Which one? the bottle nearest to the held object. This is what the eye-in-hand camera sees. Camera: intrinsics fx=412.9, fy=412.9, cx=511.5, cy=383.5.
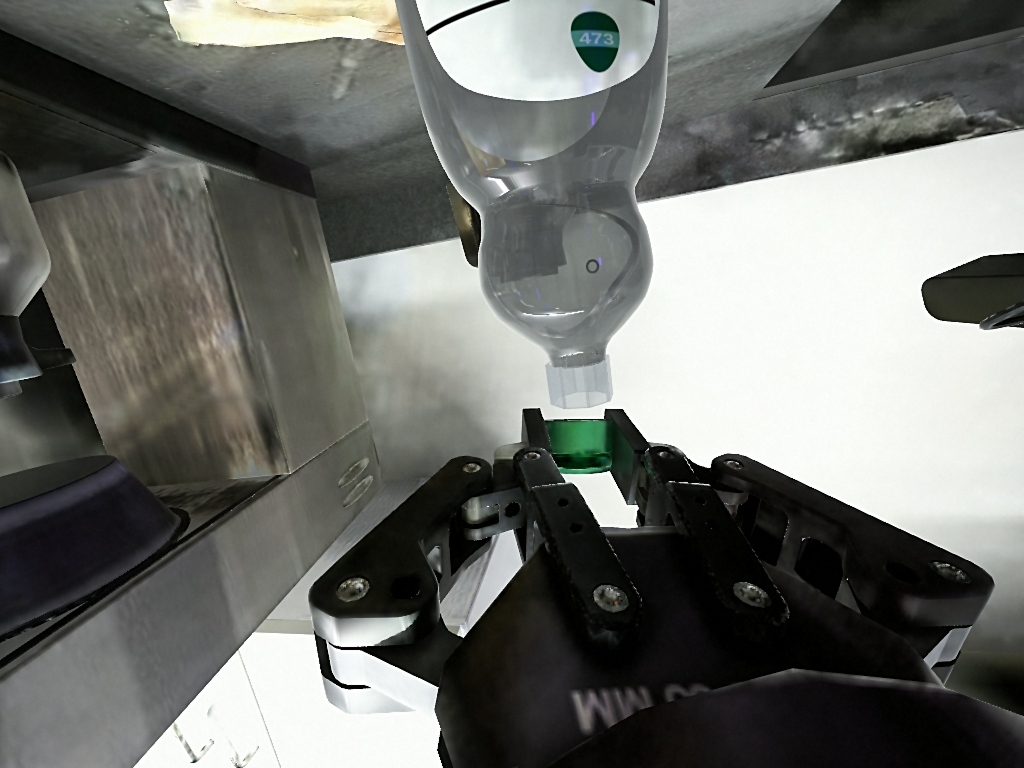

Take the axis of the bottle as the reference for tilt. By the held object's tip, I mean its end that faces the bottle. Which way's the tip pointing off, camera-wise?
Away from the camera.
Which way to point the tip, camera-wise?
Toward the camera.
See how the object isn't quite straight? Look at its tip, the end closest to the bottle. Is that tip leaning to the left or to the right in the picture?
Right
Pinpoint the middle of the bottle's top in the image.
x=581, y=399
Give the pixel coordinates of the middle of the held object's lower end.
x=573, y=419
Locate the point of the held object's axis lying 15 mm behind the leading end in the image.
x=574, y=456
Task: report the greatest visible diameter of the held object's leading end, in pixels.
76 px
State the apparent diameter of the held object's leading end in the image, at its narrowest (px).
1 px
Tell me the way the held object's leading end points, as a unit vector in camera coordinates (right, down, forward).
[-0.01, -1.00, 0.07]
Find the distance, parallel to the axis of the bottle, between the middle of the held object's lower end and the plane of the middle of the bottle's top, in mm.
8.1 mm
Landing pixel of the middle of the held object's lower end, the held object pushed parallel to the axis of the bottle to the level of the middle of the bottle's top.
x=571, y=400
